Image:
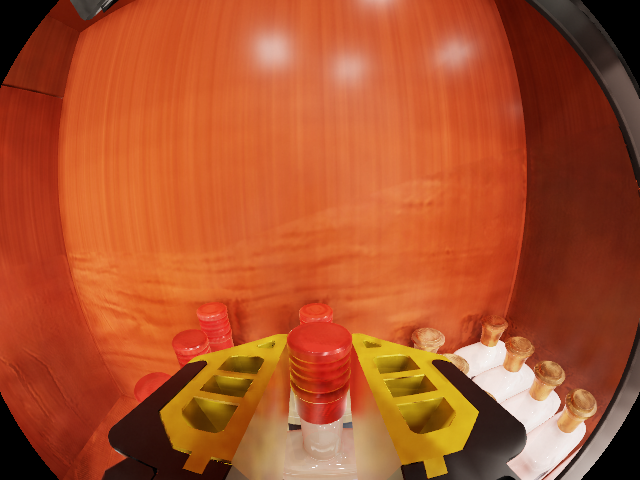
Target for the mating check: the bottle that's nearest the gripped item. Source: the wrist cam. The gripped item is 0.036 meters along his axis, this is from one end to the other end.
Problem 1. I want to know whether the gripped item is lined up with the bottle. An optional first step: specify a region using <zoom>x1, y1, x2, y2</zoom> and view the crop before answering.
<zoom>260, 310, 400, 450</zoom>
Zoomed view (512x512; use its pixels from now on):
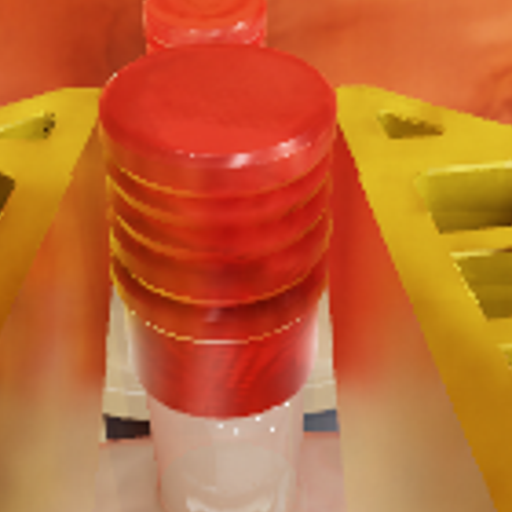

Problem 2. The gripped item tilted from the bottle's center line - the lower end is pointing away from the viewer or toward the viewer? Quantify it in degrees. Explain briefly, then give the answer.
If it were straight, the gripped item would be seen about 38° from end-on
It's seen about 42° from end-on
Its top leans 42 - 38 = 4° away from the viewer, so its lower end points toward the viewer
So: toward, 4°

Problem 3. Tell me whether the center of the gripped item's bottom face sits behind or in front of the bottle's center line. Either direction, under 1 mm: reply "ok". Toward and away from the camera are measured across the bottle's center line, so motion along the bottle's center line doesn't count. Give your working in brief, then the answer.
Lower end at (222, 355), bottle at (224, 365)
Gap along the axis ≈ 1.5 mm
Pushed straight on, it lands at (223, 362)
Its miss has a component of 2.3 px away from the viewer
Scale that way ≈ 6.51 px/mm
Offset = 2.3 / 6.51 = 0.4 mm
So: ok

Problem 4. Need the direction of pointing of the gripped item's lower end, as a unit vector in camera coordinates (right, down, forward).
[0.02, 0.99, 0.15]
